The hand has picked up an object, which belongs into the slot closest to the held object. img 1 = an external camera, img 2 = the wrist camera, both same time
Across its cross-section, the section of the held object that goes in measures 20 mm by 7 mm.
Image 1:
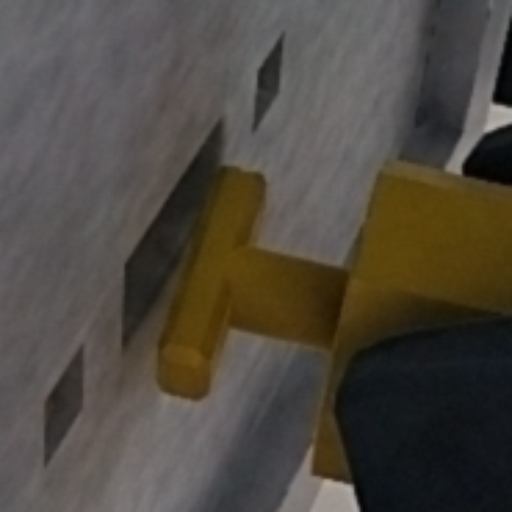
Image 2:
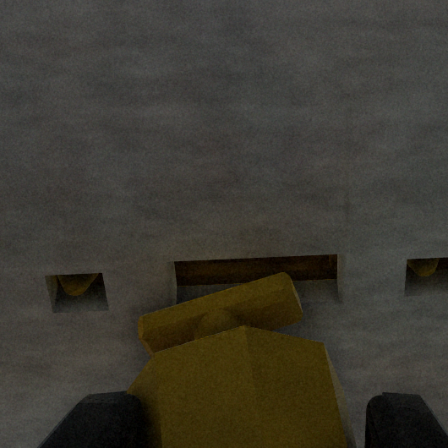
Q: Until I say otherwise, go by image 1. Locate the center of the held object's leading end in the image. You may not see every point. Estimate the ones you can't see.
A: x=186, y=274

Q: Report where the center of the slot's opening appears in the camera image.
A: x=176, y=228

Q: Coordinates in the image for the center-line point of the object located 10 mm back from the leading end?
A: x=305, y=302

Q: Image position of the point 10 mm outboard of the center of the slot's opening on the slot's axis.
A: x=288, y=260

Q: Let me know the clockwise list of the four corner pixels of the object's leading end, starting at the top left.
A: x=219, y=155, x=216, y=204, x=152, y=397, x=153, y=350

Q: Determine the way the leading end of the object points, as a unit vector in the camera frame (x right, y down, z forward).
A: [-0.97, -0.23, 0.08]

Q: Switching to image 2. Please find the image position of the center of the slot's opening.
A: x=256, y=285

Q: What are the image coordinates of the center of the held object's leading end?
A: x=218, y=304

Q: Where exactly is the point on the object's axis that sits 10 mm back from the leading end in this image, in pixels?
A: x=228, y=370

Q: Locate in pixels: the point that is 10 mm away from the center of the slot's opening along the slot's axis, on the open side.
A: x=258, y=346

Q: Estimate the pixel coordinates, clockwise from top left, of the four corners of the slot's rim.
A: x=170, y=265, x=340, y=257, x=338, y=303, x=175, y=311

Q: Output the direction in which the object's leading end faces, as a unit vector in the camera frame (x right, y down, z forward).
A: [-0.19, -0.65, 0.73]

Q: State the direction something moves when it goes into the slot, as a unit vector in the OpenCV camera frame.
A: [-0.07, -0.63, 0.78]

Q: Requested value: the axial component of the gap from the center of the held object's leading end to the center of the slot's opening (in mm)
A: 2.9

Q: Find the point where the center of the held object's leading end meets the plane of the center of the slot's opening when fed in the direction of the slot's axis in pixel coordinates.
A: x=218, y=287

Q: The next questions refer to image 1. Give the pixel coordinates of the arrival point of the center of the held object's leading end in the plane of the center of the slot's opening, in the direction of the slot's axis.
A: x=154, y=264

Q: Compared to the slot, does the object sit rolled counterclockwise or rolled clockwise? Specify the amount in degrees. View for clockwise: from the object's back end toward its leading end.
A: 14° counterclockwise

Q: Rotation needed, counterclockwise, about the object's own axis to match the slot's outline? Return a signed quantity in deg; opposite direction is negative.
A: -14

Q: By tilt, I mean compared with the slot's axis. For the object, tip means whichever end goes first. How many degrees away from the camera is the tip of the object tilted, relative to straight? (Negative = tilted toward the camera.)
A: -7°

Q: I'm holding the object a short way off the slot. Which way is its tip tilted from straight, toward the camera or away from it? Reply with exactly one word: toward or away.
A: toward

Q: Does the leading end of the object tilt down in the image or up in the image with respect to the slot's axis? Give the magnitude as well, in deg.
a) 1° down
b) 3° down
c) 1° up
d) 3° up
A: b

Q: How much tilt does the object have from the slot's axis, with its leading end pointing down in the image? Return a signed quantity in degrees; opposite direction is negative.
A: 3

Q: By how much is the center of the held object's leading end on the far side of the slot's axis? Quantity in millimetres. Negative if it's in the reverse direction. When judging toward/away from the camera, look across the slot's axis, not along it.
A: -3.5

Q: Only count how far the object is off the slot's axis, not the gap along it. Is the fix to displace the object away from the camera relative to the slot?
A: Yes

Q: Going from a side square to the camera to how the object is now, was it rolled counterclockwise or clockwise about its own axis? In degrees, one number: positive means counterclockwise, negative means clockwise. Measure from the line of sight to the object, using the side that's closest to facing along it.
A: -34
